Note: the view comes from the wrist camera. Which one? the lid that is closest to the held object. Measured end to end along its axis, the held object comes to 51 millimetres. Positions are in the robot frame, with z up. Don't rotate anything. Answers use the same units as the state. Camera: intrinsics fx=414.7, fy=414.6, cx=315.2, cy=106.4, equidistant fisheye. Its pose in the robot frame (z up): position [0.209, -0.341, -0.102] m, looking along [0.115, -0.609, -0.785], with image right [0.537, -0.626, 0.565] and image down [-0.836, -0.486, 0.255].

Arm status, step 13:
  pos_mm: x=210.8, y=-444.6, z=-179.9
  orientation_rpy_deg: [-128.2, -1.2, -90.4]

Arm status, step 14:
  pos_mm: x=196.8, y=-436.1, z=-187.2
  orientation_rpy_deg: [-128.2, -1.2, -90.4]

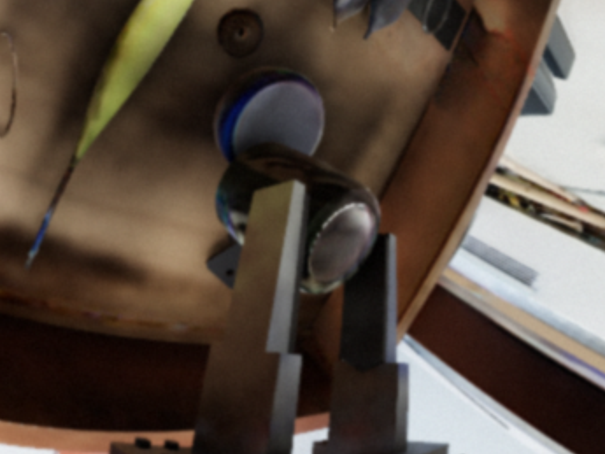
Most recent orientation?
[-128.2, -1.2, -90.4]
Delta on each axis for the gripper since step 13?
x=-14.0, y=8.5, z=-7.3
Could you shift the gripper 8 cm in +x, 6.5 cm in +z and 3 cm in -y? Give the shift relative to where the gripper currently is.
x=80.0, y=-30.0, z=65.0
